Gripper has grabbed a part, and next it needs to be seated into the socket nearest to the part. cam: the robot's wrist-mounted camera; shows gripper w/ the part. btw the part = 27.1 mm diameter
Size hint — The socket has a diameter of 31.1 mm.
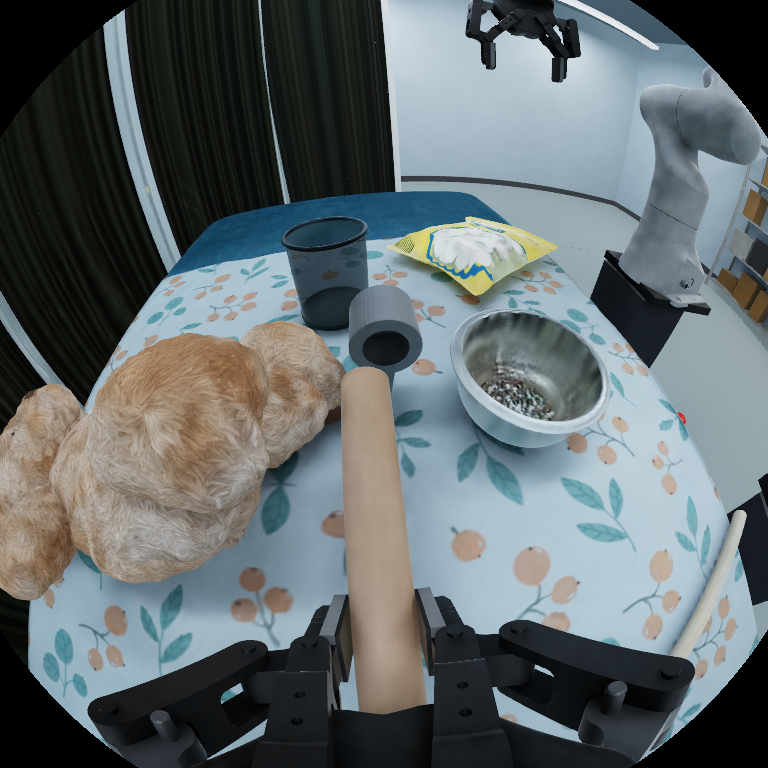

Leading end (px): x=364, y=381
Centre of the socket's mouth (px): x=386, y=349
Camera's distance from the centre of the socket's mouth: 20.6 cm
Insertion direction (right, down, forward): [-0.07, -0.75, 0.66]
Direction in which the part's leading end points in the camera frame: [-0.09, -0.79, 0.61]
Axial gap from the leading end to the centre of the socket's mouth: 32.8 mm
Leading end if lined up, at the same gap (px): x=390, y=387
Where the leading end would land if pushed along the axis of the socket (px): x=363, y=343
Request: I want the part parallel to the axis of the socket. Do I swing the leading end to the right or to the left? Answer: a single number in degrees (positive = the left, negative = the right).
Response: -1
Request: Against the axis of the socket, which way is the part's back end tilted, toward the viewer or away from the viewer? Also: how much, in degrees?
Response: 3° away
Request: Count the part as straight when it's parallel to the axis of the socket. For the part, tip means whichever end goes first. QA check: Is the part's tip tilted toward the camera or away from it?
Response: The tip is tilted 3° toward the camera.
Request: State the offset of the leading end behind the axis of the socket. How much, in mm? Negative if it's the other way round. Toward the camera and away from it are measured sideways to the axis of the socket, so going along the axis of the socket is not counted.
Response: -6.8
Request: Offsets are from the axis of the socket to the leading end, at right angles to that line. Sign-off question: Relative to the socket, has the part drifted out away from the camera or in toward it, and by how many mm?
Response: In toward the camera, 6.8 mm
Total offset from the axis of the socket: 15.9 mm
